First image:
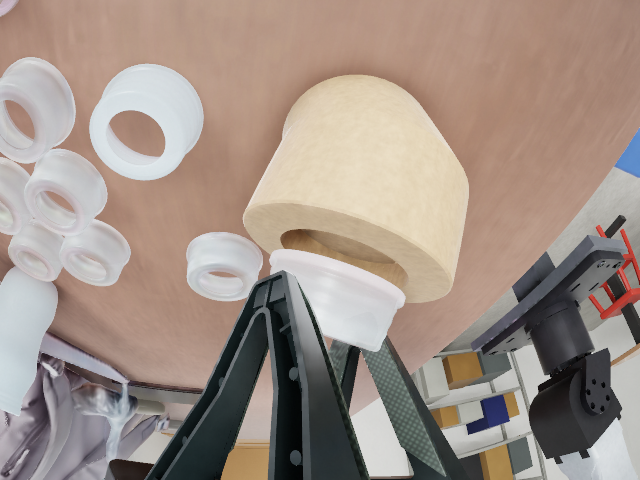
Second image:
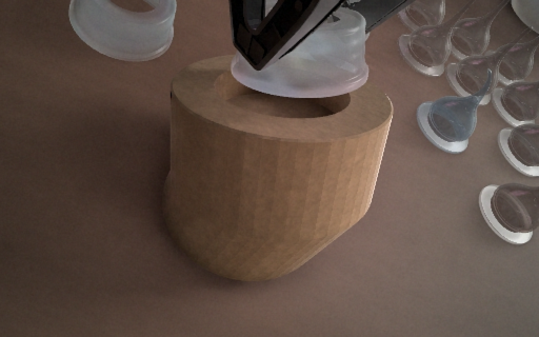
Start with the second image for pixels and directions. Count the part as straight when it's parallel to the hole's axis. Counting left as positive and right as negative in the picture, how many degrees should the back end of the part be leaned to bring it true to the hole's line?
-4°
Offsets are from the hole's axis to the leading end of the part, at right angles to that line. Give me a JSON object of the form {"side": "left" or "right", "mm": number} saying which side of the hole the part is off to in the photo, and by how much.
{"side": "right", "mm": 5}
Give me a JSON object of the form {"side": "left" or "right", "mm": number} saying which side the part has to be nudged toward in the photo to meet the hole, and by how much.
{"side": "left", "mm": 5}
